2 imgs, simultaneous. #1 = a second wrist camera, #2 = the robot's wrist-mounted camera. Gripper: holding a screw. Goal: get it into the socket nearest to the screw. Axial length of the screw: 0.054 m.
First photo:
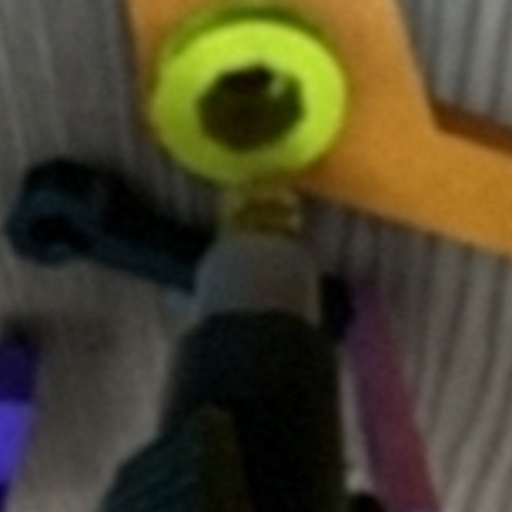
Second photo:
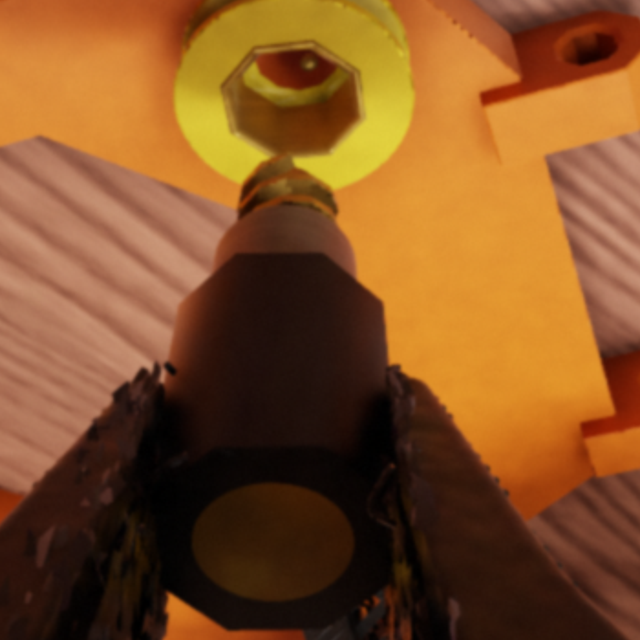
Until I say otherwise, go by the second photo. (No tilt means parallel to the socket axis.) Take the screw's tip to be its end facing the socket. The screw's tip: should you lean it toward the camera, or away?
toward

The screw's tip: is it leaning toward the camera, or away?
away

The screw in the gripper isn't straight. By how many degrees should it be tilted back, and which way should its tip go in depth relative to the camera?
8°, tip toward the camera
